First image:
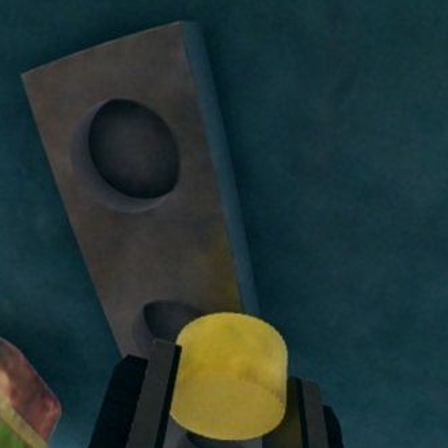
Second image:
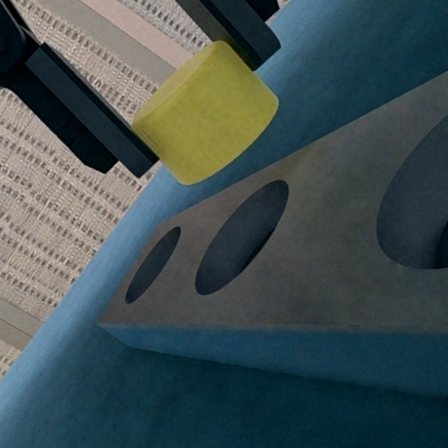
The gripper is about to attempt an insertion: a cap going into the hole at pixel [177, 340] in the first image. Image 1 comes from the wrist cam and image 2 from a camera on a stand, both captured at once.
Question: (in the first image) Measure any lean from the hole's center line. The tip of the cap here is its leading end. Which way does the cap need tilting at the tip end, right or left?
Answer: Right
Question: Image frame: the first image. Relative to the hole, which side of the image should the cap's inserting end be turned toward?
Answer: Right
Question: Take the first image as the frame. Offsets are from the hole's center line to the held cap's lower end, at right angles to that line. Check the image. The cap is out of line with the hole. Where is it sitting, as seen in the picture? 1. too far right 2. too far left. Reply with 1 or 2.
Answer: 1
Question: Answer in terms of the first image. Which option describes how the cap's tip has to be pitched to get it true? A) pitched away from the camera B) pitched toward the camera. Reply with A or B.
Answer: A
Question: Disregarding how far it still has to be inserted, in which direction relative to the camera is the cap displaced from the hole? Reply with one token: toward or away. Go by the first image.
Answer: toward
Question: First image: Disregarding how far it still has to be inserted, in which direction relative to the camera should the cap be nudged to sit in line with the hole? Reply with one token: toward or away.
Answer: away
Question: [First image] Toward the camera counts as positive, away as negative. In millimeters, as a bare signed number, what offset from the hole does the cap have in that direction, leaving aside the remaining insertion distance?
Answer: 16
